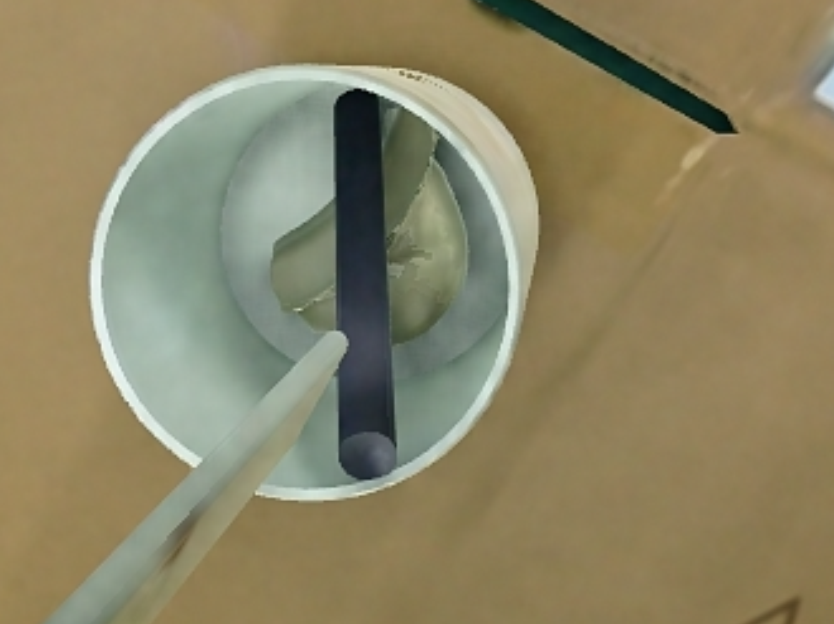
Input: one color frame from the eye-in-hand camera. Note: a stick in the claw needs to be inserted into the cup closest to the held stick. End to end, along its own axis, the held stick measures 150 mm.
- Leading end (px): [309, 389]
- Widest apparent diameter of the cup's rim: 418 px
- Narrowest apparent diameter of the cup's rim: 407 px
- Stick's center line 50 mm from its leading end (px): [211, 500]
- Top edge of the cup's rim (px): [299, 71]
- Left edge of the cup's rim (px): [96, 283]
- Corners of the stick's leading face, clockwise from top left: [328, 326], [352, 339], [290, 450], [268, 437]
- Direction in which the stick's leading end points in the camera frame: [0.31, -0.33, 0.89]
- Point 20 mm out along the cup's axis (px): [267, 316]
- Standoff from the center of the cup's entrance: 44.2 mm
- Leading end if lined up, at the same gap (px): [228, 346]
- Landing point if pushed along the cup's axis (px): [360, 330]
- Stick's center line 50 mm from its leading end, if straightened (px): [216, 498]
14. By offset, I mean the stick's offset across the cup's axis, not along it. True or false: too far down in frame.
True
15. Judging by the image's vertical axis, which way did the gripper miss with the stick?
Down
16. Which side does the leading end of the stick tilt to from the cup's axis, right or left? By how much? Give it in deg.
Right, 1 degree
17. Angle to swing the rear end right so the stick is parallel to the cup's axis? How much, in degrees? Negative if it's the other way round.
1
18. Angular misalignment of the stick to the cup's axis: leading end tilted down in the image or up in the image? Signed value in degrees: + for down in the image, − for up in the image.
0
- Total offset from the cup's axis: 14.1 mm
